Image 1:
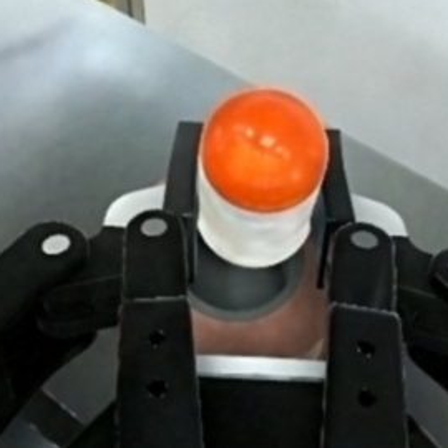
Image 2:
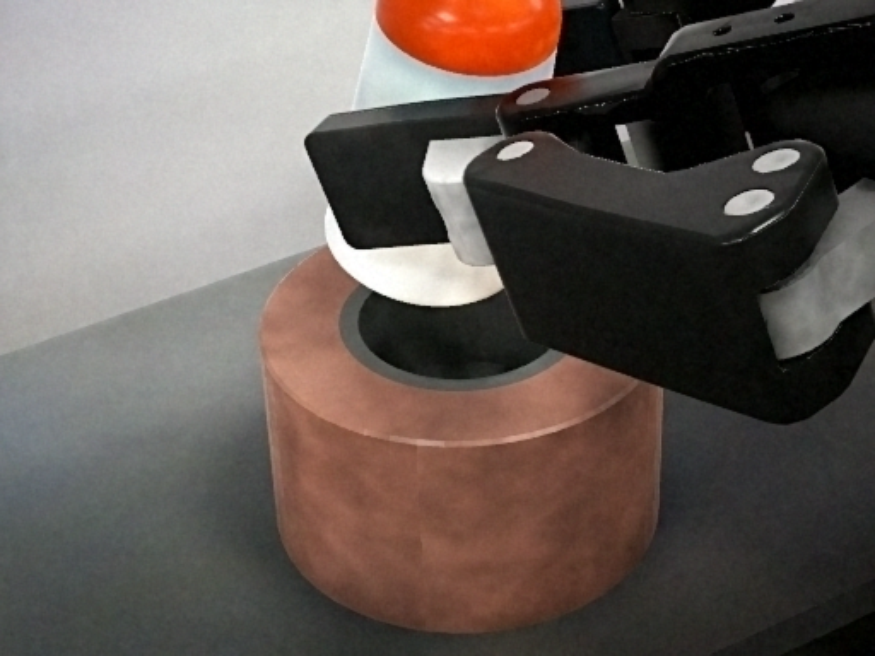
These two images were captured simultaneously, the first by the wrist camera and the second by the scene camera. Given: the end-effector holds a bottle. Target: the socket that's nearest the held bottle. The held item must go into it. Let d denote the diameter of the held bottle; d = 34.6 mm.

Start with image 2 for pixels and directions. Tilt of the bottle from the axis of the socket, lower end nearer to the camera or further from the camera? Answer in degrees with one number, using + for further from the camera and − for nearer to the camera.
7
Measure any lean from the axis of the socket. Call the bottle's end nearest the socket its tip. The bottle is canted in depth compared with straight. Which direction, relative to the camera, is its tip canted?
Away from the camera
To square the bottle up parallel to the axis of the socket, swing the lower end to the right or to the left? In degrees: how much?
right, 11 degrees
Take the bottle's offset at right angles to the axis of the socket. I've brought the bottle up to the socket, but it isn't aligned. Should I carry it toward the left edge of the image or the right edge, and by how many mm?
The right edge, 6 mm
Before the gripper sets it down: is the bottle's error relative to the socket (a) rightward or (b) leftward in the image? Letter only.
b
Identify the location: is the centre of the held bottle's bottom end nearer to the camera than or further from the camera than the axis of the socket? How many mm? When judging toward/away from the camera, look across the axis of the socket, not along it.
further, 8 mm
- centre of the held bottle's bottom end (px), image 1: [254, 209]
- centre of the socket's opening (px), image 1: [235, 252]
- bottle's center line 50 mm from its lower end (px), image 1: [265, 145]
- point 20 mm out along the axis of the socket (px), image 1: [239, 220]
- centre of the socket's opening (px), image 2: [461, 317]
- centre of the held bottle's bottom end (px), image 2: [423, 244]
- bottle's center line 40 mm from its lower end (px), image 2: [461, 52]
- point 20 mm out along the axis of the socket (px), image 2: [457, 218]
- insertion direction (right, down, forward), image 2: [0.03, 0.82, 0.57]
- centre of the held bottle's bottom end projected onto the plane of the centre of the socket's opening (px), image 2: [425, 291]
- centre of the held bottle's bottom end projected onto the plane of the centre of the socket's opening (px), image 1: [251, 225]
